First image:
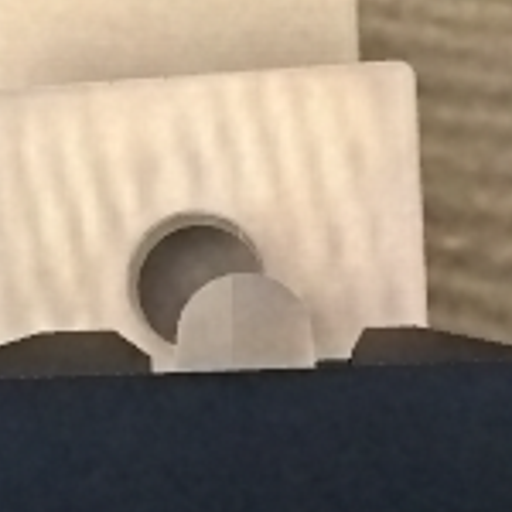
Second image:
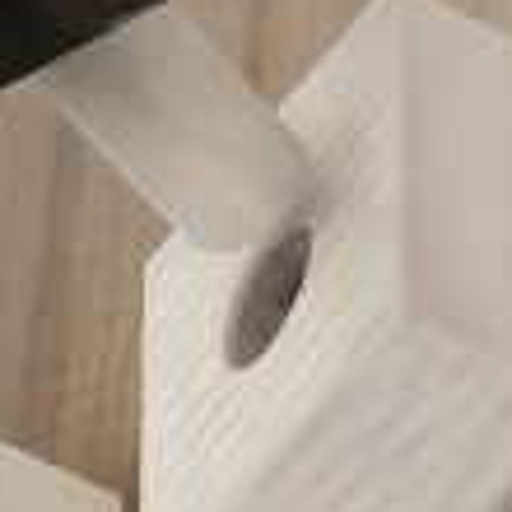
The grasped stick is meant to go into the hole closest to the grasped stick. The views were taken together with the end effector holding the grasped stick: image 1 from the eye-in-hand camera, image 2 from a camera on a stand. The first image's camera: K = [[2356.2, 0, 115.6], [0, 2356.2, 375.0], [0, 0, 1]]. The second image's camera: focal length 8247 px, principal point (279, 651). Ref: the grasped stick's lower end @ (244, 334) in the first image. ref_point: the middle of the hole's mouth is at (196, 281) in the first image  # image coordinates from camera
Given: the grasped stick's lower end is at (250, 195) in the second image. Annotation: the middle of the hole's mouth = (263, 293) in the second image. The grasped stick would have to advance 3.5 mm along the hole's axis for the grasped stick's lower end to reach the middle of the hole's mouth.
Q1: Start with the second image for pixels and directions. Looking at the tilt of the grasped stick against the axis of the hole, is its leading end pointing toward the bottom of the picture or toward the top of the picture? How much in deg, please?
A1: Down, 17°
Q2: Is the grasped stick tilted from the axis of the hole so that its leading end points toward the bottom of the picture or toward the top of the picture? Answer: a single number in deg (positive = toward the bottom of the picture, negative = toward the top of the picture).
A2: +17
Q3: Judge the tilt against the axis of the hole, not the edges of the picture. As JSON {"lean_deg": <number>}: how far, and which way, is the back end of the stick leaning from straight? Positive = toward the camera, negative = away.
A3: {"lean_deg": 15}
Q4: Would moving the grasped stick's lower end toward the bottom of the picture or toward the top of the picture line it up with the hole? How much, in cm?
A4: Down, 0.51 cm
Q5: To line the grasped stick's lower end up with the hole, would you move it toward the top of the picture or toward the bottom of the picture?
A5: Down
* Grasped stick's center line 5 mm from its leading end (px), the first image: (244, 361)
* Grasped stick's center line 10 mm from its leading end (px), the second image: (153, 96)
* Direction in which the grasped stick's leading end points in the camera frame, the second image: [0.58, 0.56, 0.59]
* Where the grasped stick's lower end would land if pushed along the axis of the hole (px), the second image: (298, 218)
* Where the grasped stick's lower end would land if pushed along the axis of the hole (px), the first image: (245, 335)
